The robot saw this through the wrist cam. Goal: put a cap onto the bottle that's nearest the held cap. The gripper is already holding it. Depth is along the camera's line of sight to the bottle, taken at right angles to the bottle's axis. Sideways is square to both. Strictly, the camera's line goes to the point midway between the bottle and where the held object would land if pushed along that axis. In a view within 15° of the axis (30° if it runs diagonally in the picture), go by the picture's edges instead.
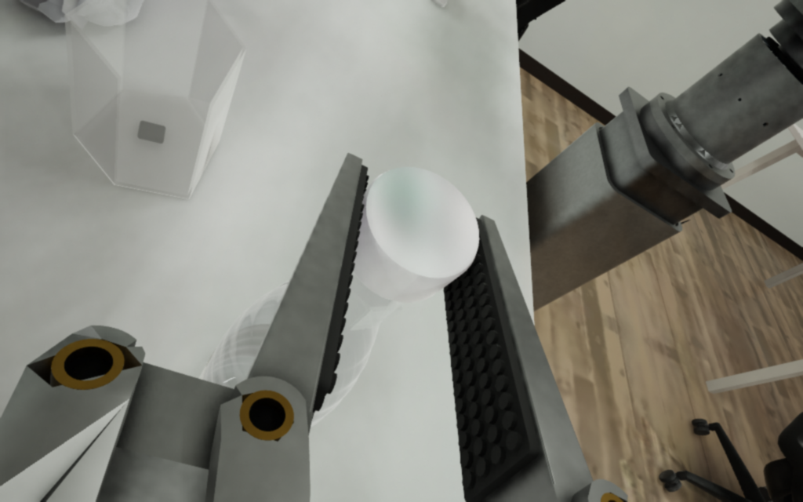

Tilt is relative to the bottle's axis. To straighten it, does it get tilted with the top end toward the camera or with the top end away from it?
Top away
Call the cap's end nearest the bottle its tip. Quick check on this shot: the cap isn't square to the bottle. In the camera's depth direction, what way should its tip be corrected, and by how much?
Toward the camera, 8°
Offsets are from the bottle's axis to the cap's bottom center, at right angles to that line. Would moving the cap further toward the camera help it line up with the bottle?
Yes
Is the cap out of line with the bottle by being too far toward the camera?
No
